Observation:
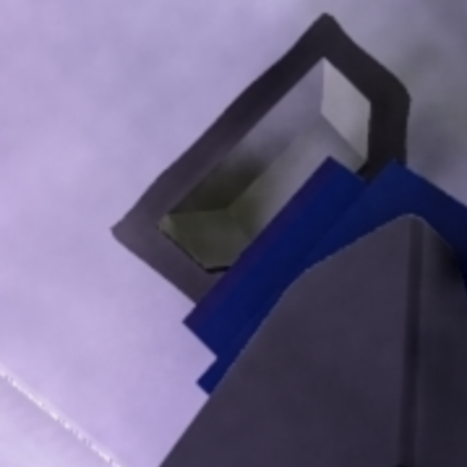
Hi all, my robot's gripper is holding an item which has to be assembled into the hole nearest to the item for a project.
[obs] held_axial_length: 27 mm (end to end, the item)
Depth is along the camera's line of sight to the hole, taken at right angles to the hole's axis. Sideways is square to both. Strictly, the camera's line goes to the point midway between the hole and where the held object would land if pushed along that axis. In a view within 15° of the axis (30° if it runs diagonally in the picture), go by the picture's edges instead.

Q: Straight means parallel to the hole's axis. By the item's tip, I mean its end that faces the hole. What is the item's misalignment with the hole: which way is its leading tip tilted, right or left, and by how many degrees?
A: Left, 7 degrees
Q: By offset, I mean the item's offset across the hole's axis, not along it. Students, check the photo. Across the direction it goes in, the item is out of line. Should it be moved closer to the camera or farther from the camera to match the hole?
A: Closer
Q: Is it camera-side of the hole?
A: No.
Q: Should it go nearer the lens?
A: Yes
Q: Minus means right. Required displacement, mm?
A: -3.9 mm
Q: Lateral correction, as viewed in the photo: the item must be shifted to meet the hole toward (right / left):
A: Right
